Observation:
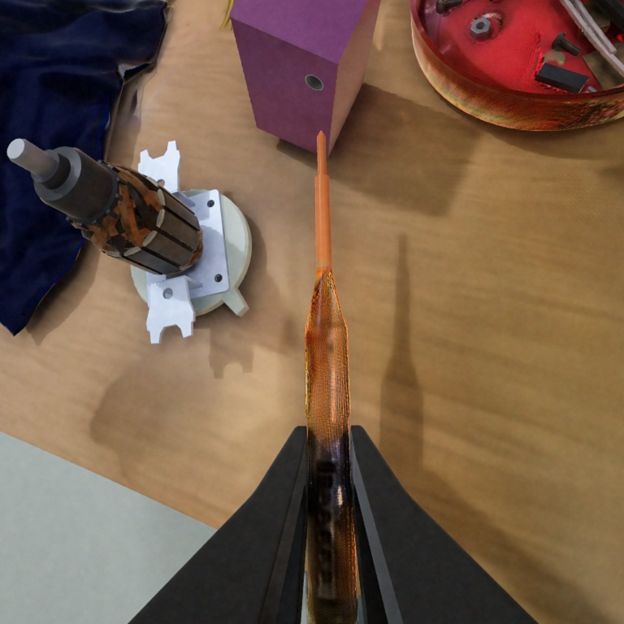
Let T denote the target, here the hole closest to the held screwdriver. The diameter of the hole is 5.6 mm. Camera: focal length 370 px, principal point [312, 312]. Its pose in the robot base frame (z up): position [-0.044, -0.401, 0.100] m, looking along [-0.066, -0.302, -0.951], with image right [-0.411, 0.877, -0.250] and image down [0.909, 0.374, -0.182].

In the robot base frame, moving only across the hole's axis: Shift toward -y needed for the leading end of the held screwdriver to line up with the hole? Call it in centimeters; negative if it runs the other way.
0.73
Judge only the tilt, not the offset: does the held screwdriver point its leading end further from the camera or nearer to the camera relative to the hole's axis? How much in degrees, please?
8.3° further
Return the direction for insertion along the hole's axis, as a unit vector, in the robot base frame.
[-1.00, 0.00, 0.00]
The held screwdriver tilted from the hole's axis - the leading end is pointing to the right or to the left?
Left
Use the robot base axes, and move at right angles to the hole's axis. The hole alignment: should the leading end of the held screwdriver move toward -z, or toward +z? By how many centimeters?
0.35 cm +z
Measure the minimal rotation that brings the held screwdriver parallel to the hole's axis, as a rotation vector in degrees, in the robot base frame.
[0, -5, -25]
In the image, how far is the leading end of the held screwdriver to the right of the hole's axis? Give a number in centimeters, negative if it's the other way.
0.81
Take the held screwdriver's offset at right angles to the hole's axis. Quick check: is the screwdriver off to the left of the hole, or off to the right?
It's off to the right.
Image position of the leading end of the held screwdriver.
[321, 131]
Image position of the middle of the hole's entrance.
[314, 82]
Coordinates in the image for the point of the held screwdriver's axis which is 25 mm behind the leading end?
[322, 209]
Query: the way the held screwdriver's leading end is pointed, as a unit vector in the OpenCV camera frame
[-0.02, -0.99, 0.10]
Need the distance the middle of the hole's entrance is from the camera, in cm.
13.4 cm
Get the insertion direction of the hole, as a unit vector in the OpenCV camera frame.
[0.41, -0.91, 0.07]
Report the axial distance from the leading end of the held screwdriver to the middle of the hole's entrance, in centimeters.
1.26
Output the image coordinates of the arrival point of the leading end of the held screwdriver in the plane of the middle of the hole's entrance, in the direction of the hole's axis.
[337, 95]
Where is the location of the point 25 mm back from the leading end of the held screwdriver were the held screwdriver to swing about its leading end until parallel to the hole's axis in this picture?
[287, 203]
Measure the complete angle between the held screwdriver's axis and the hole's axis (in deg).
25.4
